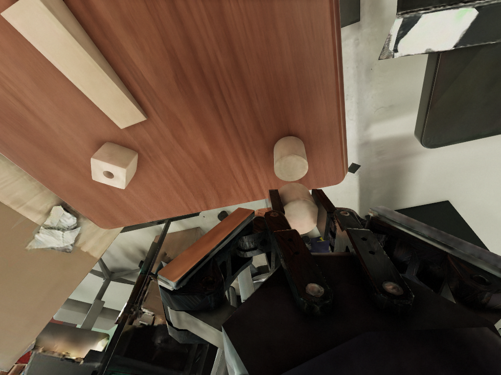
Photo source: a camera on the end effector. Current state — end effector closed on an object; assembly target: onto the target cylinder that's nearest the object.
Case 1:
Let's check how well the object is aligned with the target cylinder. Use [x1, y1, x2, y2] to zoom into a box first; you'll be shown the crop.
[210, 130, 340, 260]
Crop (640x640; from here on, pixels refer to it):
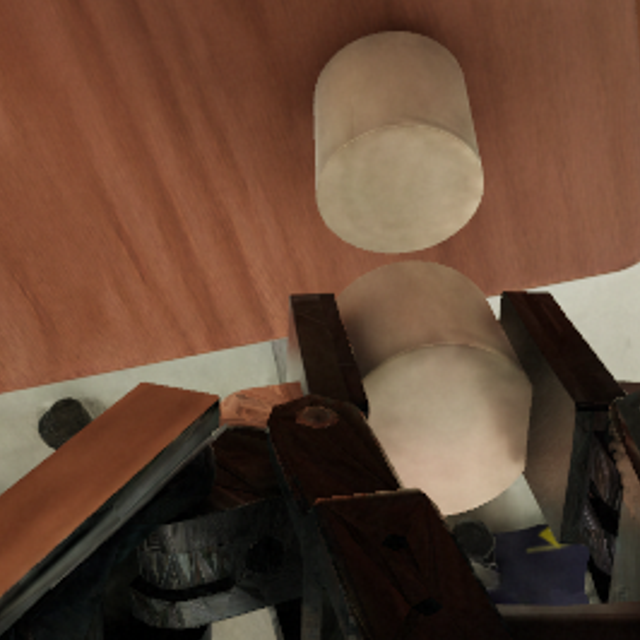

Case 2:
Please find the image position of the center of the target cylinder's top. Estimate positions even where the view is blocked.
(399, 193)

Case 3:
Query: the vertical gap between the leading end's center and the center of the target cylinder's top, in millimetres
23

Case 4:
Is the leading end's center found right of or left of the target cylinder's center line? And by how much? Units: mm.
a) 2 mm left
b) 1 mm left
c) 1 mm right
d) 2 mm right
a

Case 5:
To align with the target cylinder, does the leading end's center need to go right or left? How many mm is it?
2 mm right

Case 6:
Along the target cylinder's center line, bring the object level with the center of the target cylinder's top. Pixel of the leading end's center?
(395, 246)

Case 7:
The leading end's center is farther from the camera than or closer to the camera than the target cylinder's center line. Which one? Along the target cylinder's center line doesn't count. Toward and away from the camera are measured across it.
Farther

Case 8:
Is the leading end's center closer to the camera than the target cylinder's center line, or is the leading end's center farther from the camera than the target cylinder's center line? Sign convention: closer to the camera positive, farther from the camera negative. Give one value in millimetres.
-12

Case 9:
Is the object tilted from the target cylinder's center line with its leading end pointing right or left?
Left

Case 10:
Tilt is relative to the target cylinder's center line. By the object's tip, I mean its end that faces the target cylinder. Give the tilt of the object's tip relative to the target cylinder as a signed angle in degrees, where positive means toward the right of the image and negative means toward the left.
-6.8°

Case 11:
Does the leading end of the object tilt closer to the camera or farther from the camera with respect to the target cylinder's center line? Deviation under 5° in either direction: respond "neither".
Farther

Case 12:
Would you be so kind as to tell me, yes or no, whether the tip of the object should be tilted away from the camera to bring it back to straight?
No

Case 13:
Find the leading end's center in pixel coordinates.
(406, 339)

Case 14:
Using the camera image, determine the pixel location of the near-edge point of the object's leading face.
(392, 261)
